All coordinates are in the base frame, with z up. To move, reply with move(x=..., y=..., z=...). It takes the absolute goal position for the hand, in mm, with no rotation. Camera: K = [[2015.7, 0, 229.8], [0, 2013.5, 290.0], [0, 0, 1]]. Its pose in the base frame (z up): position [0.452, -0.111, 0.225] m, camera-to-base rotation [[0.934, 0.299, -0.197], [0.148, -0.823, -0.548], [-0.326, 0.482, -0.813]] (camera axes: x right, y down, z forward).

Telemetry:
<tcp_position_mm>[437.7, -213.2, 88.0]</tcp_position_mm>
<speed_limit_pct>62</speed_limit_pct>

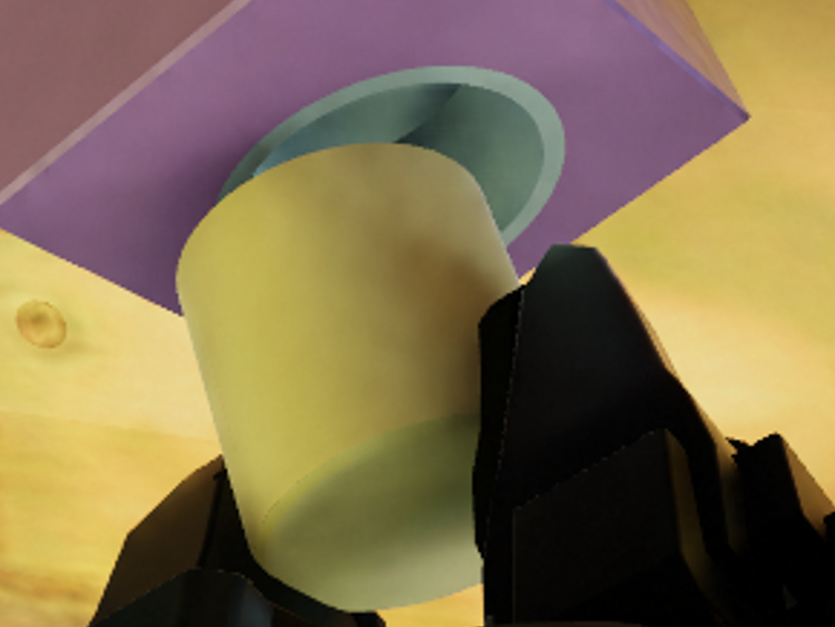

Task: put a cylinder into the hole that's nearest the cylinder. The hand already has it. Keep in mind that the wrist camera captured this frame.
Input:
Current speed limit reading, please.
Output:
62%
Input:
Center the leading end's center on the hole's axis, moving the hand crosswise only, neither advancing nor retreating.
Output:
move(x=443.3, y=-211.8, z=84.3)
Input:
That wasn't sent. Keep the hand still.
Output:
move(x=437.7, y=-213.2, z=88.0)
